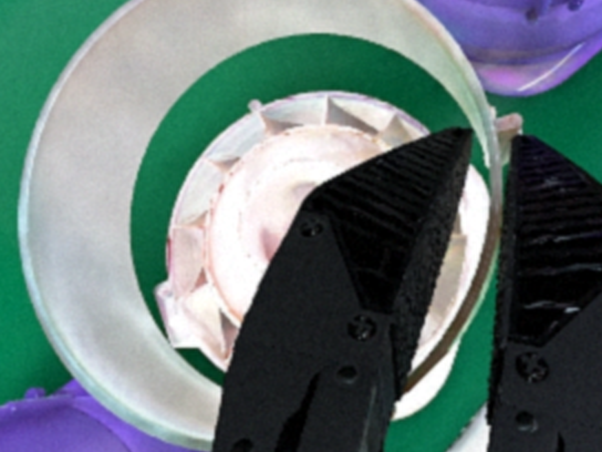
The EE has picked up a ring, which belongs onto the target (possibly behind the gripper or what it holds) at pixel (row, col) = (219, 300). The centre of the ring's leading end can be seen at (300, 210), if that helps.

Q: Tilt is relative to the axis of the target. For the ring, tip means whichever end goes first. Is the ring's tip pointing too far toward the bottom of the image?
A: No
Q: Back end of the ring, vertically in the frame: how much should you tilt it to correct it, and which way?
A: 8°, up
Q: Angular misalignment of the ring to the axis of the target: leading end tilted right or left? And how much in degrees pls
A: Right, 1°
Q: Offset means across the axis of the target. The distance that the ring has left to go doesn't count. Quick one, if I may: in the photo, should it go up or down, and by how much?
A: Up, 2.8 mm
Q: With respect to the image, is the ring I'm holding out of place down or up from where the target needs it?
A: down
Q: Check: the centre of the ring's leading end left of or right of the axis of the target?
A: Right
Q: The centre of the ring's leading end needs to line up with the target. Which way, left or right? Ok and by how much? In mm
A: Left, 6.2 mm
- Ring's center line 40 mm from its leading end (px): (253, 189)
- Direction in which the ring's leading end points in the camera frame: [0.18, 0.16, 0.97]
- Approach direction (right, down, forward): [0.15, 0.30, 0.94]
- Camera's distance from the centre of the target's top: 18.8 cm
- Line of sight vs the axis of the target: 21°
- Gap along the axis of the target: 21.8 mm
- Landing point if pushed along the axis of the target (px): (316, 226)
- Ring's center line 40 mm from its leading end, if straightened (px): (258, 167)
